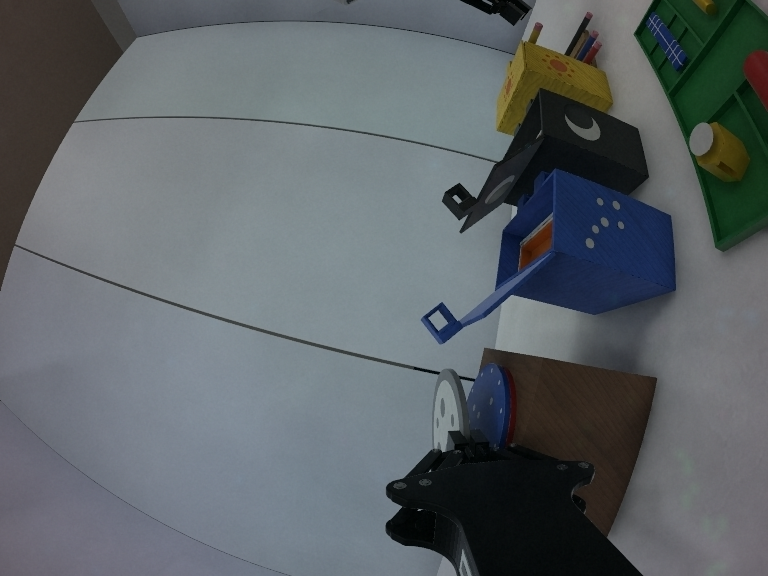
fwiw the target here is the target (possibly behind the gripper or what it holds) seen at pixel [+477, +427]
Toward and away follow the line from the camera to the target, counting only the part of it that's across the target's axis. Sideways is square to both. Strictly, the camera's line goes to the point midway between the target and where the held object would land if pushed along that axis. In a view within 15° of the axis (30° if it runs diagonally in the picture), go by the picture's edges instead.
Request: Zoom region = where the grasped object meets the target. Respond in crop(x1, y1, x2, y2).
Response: crop(330, 296, 610, 576)
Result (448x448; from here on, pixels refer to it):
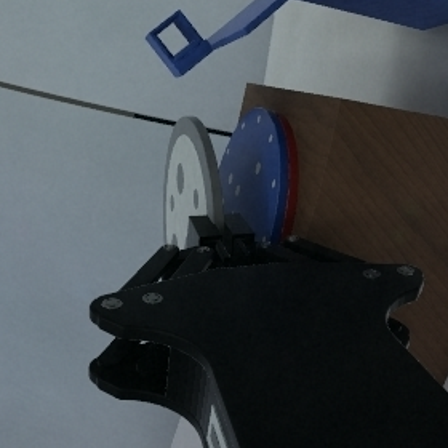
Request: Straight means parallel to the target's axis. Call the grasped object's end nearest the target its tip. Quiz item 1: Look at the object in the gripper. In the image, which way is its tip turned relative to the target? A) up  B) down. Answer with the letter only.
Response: A
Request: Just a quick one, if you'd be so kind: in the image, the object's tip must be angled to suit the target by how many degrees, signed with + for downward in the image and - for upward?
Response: +12.6°
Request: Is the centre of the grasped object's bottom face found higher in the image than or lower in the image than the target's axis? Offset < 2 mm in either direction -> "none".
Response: Lower
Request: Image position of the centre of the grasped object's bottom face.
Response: (192, 222)
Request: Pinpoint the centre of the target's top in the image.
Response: (236, 210)
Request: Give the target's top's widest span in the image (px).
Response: 210 px
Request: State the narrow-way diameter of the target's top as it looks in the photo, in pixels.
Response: 66 px
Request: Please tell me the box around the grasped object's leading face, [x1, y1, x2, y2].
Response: [170, 115, 224, 327]
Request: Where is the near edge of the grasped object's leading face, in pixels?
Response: (224, 229)
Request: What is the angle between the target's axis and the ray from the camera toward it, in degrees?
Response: 72.1°
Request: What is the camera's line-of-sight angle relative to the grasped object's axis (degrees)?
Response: 76.1°
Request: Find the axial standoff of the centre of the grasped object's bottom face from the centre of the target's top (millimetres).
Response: 18.0 mm
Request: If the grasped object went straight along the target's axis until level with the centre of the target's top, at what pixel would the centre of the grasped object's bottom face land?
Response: (232, 228)
